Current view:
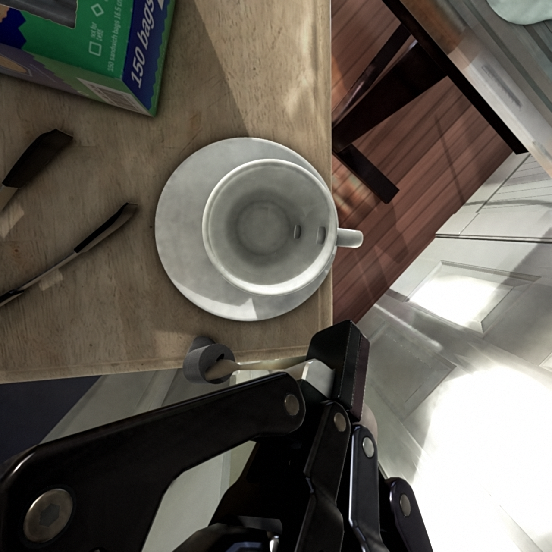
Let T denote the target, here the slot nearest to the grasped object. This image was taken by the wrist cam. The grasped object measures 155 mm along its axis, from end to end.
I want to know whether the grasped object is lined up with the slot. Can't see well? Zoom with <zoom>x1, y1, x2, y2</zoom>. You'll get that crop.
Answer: <zoom>160, 320, 260, 420</zoom>
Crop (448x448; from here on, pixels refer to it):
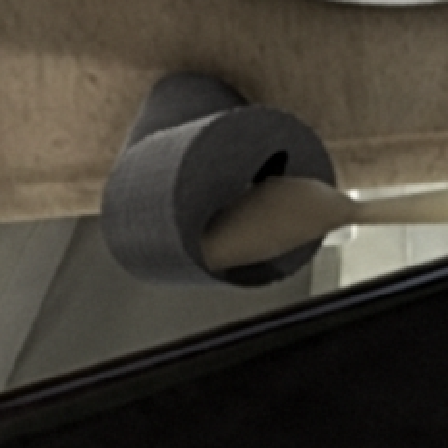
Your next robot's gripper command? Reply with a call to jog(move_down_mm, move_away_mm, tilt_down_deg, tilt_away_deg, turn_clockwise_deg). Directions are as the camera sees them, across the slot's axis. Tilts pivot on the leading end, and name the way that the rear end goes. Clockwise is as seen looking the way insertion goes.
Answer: jog(-4.4, 11.6, 0, 0, 0)
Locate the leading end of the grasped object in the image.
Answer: (209, 225)
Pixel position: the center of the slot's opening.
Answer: (258, 194)
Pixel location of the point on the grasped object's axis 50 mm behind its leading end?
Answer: (319, 216)
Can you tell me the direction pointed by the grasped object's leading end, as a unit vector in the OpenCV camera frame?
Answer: [-0.53, 0.29, 0.80]
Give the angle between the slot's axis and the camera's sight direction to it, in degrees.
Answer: 21°
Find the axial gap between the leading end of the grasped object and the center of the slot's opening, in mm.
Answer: 4.8 mm
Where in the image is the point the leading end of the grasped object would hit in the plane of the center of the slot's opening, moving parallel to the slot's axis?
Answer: (201, 226)
